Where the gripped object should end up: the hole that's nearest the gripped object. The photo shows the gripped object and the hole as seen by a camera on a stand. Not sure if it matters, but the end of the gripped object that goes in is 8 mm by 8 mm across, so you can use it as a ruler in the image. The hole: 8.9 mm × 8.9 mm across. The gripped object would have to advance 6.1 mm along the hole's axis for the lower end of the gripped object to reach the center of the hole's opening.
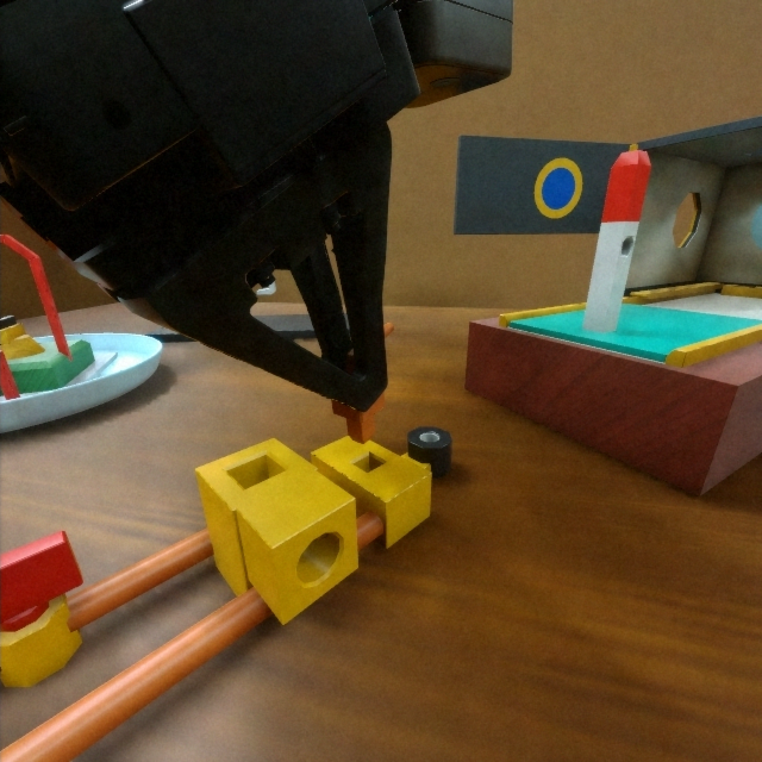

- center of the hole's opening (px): (368, 461)
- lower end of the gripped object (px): (362, 439)
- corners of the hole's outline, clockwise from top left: (350, 461), (369, 452), (385, 461), (367, 471)
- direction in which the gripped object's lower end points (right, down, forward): [0.07, 0.91, 0.41]
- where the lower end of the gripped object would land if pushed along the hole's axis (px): (362, 452)
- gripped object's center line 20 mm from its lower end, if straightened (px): (361, 393)

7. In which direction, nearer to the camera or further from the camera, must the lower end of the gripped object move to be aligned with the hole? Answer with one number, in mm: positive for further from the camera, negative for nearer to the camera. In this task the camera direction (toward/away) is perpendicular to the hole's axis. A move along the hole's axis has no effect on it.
-6.9

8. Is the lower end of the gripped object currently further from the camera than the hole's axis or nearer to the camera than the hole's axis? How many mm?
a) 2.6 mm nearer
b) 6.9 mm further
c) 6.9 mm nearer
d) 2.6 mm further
b

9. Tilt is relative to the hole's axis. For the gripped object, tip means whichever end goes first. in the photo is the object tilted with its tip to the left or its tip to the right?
right

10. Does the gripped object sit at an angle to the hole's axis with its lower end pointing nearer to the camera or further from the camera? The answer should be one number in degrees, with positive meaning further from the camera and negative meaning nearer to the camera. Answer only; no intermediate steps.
4

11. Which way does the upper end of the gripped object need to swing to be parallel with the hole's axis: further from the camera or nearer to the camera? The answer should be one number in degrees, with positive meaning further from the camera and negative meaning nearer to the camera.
4
